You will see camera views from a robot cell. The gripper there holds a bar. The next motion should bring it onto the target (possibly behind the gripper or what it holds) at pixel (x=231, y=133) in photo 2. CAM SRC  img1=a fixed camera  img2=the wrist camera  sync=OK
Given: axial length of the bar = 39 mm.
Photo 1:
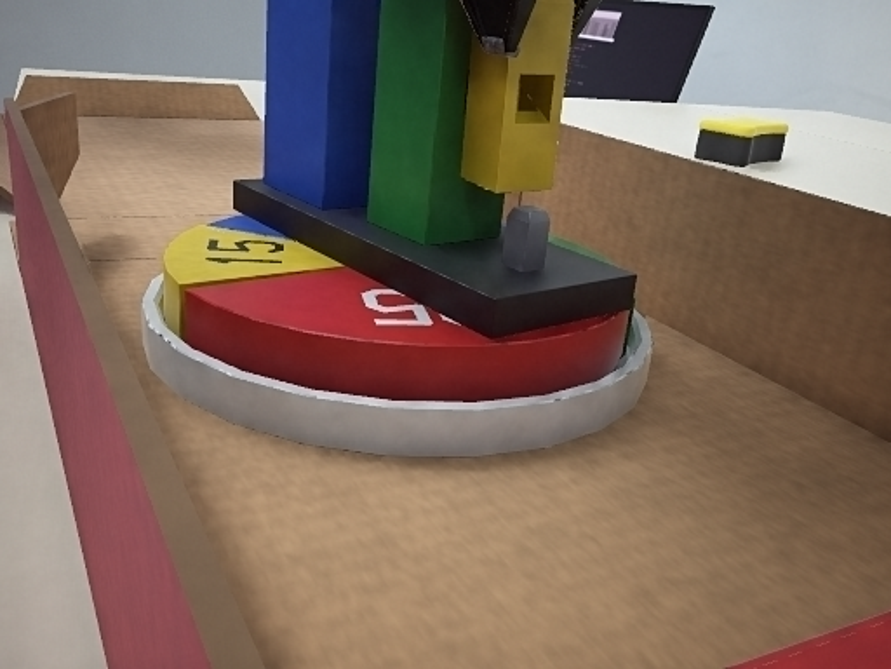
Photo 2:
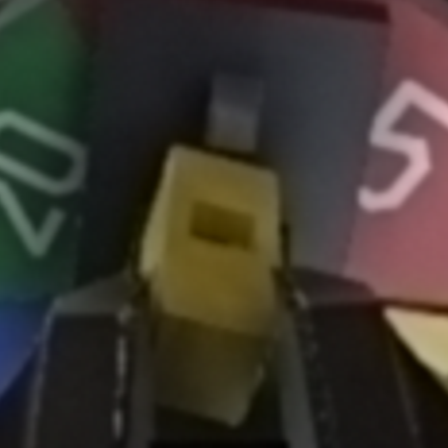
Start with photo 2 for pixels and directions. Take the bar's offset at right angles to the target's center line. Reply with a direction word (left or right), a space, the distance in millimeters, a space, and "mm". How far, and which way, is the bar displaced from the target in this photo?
left 1.9 mm

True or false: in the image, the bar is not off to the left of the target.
False

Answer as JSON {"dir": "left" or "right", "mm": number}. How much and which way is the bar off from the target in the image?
{"dir": "left", "mm": 1.9}

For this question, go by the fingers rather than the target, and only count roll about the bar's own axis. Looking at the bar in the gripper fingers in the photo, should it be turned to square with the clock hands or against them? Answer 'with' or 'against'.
against

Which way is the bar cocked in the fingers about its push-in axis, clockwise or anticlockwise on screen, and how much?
clockwise, 19°

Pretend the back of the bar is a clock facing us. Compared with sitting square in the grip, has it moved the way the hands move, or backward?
It has moved the way the hands move, 19°.

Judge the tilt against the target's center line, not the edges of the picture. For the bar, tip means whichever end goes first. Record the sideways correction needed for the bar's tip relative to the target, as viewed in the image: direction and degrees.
Right, 2°

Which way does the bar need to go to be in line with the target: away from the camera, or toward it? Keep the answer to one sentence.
It needs to go toward the camera.

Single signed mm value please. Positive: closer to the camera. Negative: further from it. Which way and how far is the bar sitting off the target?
-9.3

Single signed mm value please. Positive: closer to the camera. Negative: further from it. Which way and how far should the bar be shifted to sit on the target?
9.3

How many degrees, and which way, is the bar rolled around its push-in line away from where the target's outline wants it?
9° clockwise.
